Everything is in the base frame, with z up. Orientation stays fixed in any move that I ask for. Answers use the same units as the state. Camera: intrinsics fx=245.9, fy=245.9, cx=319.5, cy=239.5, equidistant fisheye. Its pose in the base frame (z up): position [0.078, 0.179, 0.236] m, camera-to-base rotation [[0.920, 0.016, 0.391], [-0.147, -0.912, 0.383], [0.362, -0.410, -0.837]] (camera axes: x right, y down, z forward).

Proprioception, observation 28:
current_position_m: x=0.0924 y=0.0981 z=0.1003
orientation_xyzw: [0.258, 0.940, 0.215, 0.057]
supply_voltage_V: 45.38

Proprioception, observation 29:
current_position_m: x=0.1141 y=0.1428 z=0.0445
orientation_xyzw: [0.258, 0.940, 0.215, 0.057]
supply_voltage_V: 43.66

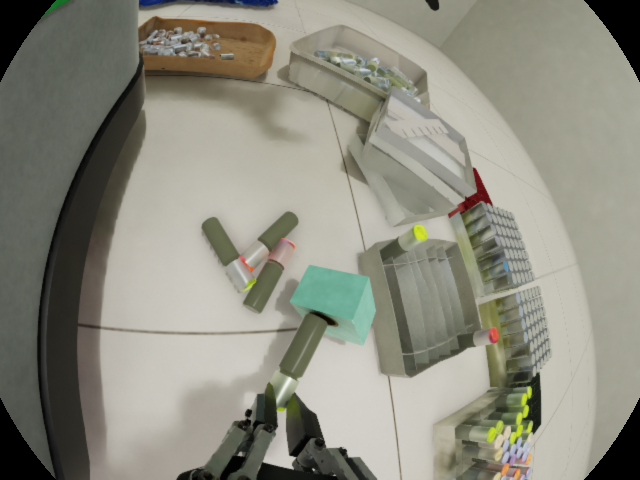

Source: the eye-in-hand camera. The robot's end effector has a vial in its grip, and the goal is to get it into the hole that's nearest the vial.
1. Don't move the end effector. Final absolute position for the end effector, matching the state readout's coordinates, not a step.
x=0.1141 y=0.1428 z=0.0445
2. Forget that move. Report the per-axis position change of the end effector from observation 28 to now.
x=0.0217 y=0.0447 z=-0.0558
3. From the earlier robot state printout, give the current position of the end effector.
x=0.1141 y=0.1428 z=0.0445
